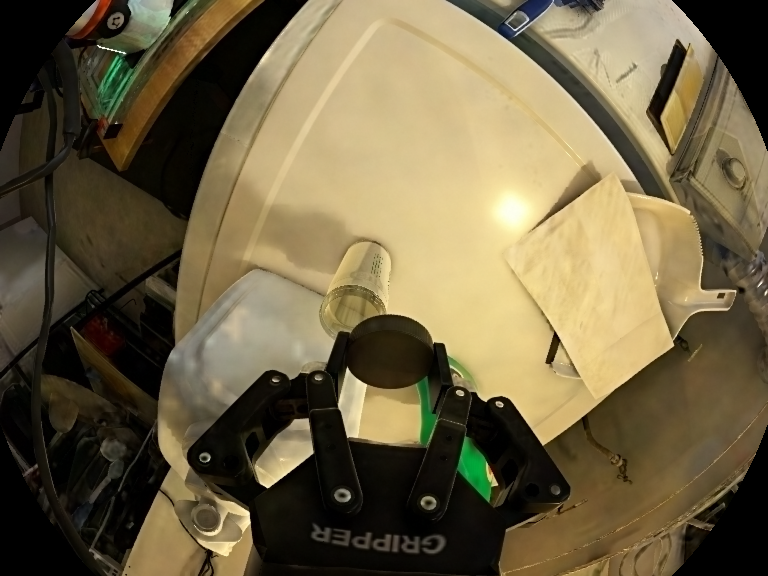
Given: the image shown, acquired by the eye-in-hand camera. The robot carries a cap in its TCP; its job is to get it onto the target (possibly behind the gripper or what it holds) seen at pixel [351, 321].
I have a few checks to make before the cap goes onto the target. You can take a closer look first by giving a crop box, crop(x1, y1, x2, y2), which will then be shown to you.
crop(280, 250, 520, 490)
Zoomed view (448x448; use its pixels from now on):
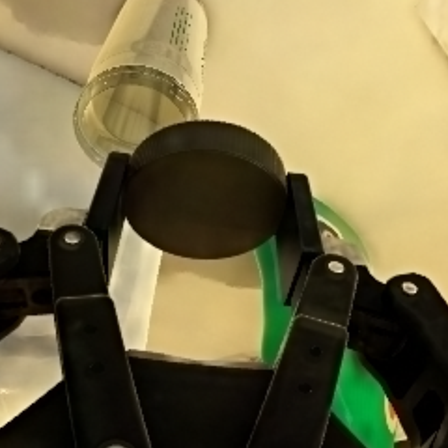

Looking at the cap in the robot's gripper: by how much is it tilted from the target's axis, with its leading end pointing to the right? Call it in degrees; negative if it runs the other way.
-1.4

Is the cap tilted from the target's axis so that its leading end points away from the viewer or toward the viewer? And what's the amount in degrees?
toward, 4.8 degrees

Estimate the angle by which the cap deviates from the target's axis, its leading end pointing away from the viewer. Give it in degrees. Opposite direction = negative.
-4.8
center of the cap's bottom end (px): [205, 181]
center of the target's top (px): [133, 132]
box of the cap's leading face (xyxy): [126, 119, 285, 232]
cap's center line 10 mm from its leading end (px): [204, 204]
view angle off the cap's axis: 44.8 degrees
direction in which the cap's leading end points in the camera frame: [0.04, -0.54, 0.84]
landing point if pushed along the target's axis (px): [208, 140]
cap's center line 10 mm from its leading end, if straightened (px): [204, 202]
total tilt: 5.0 degrees
